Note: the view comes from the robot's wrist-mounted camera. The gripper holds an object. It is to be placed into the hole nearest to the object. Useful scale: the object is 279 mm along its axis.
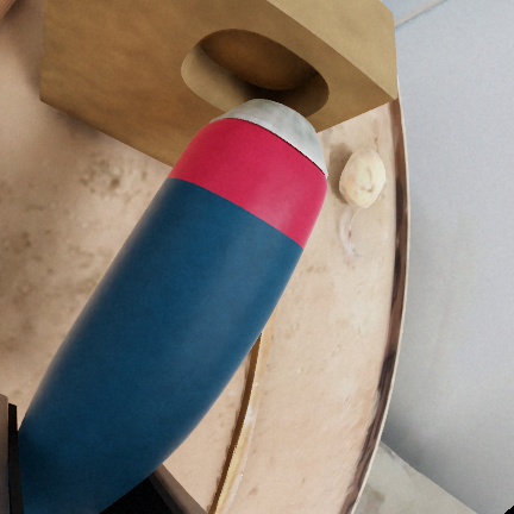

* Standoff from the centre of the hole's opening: 7.0 mm
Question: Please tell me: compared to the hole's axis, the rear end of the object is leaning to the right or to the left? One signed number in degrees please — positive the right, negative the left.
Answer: -11
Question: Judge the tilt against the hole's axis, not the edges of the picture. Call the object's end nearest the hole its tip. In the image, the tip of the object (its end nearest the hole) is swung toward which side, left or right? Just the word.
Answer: right
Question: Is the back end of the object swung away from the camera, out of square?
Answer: Yes
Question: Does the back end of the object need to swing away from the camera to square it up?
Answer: No
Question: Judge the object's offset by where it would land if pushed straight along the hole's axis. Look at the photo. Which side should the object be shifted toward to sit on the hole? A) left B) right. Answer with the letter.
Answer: A
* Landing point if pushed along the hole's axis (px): [287, 95]
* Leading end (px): [281, 119]
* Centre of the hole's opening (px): [252, 85]
